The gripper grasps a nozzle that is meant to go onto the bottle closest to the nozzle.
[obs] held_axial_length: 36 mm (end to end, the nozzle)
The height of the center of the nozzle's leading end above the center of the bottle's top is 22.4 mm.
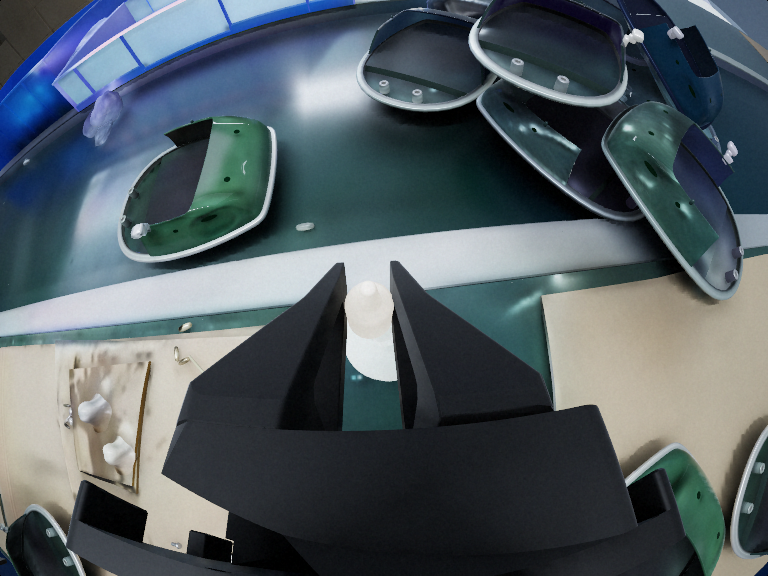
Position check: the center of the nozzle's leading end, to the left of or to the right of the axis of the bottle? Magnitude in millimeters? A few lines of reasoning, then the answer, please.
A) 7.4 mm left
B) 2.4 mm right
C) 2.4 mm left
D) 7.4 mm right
Lower end at (369, 317), bottle at (381, 328)
Gap along the axis ≈ 22.4 mm
Pushed straight on, it lands at (376, 327)
Its miss has a component of 5.3 px left
Scale that way ≈ 2.23 px/mm
Offset = 5.3 / 2.23 = 2.4 mm
So: C

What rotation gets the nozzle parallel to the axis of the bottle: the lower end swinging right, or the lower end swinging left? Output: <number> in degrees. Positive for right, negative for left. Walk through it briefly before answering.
Lower end at (369, 317)
30 mm back along its center line: (365, 292)
If it were straight, that would be at (357, 294)
The difference has a component of 8.4 px right
At about 3.37 px/mm, that's 8.4 / 3.37 = 2.5 mm
Its top leans asin(2.5 / 30) = 5° that way, so its lower end points left
So: 5

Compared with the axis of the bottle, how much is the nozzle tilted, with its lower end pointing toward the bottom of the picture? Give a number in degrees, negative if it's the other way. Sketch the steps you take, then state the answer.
Lower end at (369, 317)
30 mm back along its center line: (365, 292)
If it were straight, that would be at (357, 294)
The difference has a component of 2.1 px toward the top of the picture
At about 3.27 px/mm, that's 2.1 / 3.27 = 0.6 mm
Its top leans asin(0.6 / 30) = 1° that way, so its lower end points toward the bottom of the picture
So: 1

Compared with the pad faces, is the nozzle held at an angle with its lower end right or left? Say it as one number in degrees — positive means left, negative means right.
-1

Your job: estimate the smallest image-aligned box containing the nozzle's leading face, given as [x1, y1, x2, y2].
[347, 295, 392, 339]

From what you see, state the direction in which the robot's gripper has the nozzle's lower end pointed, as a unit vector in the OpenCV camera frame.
[0.00, 0.32, 0.95]

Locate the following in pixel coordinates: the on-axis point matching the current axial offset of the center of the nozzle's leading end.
(376, 317)
